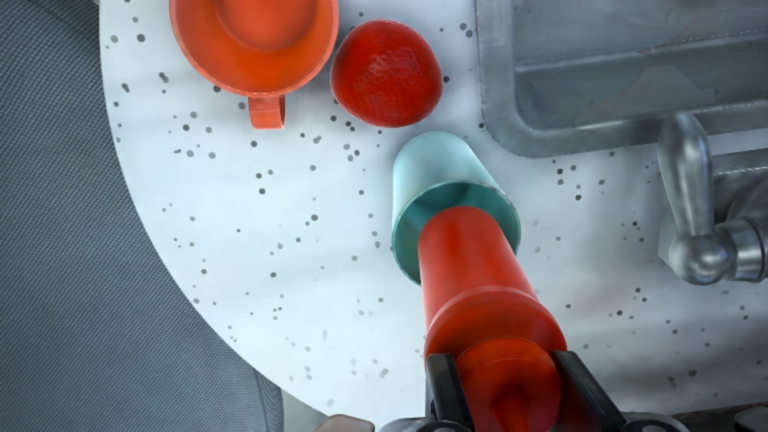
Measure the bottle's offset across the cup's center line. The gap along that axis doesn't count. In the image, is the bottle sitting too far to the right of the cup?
Yes
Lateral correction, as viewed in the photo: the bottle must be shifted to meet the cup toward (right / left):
Left
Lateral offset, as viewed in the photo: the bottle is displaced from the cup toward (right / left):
Right
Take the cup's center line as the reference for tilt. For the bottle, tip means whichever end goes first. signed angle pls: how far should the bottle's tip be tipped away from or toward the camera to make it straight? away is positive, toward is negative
-4.1°
